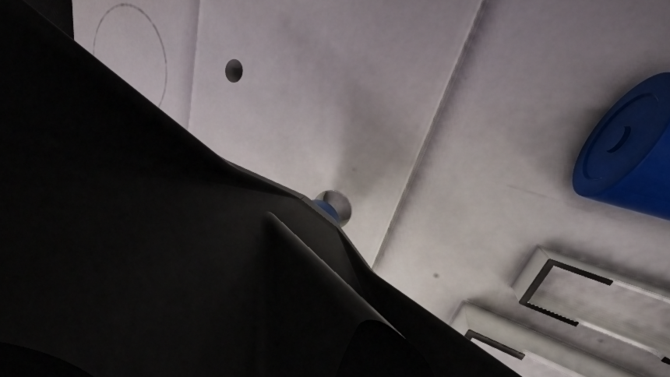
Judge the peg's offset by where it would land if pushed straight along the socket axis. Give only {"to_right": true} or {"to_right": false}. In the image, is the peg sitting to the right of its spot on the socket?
{"to_right": true}
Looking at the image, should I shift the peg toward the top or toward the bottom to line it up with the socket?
Shift it toward the bottom of the image.
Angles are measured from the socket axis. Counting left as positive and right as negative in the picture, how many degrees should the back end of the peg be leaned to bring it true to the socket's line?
6°
